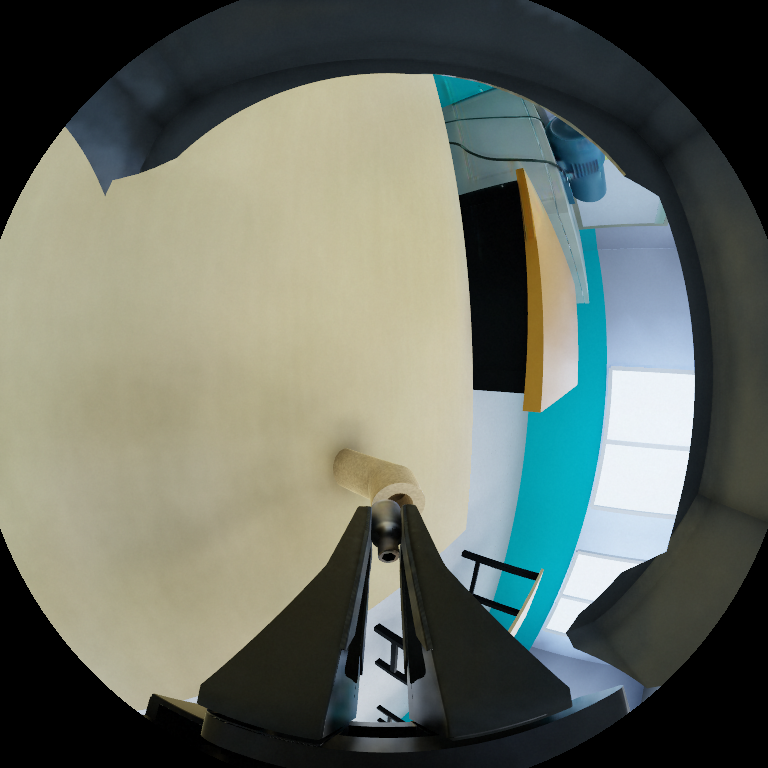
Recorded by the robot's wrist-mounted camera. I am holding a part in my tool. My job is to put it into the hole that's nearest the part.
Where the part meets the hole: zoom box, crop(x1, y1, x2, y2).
crop(290, 430, 450, 590)
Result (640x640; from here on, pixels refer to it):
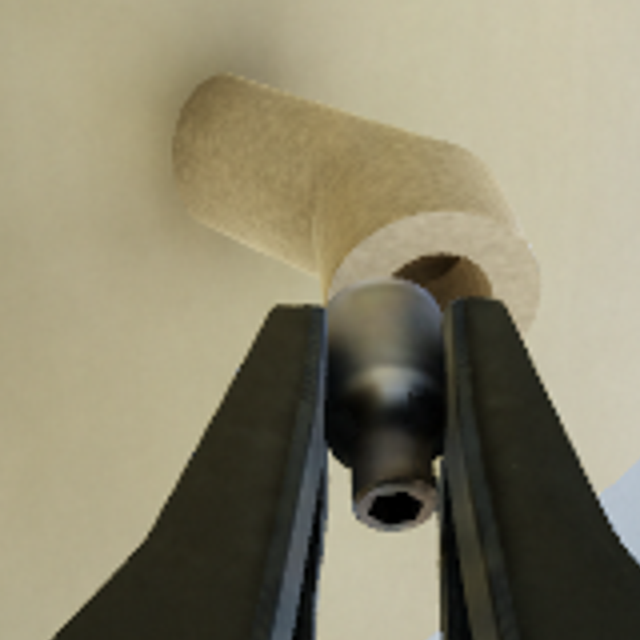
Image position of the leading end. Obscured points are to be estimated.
(379, 320)
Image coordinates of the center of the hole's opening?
(435, 303)
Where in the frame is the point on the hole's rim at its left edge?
(375, 318)
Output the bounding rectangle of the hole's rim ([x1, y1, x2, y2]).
[376, 253, 492, 351]
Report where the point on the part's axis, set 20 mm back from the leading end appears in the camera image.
(393, 477)
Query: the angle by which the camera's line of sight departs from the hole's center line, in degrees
36°
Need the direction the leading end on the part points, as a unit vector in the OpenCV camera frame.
[-0.05, -0.28, 0.96]
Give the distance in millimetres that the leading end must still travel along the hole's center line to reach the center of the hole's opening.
14 mm
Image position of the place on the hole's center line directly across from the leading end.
(458, 380)
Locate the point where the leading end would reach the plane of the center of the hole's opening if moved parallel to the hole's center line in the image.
(363, 245)
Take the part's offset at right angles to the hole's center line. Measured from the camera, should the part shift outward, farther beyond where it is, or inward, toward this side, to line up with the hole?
Outward
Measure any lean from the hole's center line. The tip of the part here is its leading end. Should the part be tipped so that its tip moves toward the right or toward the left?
Its tip should move toward the left.
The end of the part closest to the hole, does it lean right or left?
It leans right.
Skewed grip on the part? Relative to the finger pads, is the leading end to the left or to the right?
Left
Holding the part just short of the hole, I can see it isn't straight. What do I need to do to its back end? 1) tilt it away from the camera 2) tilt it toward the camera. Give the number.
2
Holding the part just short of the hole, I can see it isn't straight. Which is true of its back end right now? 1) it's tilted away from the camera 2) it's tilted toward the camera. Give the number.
1
